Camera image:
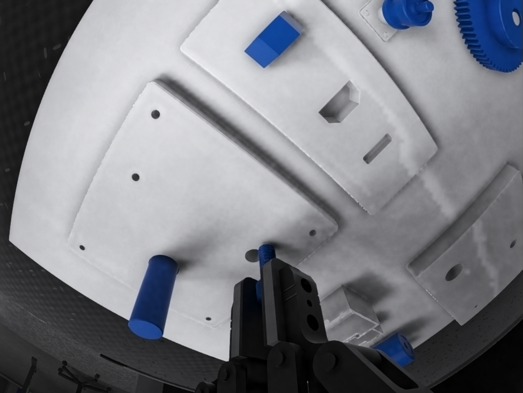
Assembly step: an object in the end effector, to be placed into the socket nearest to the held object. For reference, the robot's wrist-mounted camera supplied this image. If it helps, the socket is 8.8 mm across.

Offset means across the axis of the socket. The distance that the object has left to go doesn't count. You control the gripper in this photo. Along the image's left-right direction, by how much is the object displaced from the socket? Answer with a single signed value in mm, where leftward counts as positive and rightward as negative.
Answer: -7 mm
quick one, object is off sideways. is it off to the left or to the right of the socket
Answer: to the right
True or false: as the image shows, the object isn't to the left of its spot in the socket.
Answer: True
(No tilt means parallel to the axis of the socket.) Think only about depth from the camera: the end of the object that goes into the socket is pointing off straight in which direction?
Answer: Toward the camera
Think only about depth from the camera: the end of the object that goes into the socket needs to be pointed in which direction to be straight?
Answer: Away from the camera
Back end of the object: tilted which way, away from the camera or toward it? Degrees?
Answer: Away from the camera, 11°
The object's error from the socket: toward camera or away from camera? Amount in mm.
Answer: Toward camera, 5 mm.
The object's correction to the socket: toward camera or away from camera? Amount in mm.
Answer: Away from camera, 5 mm.
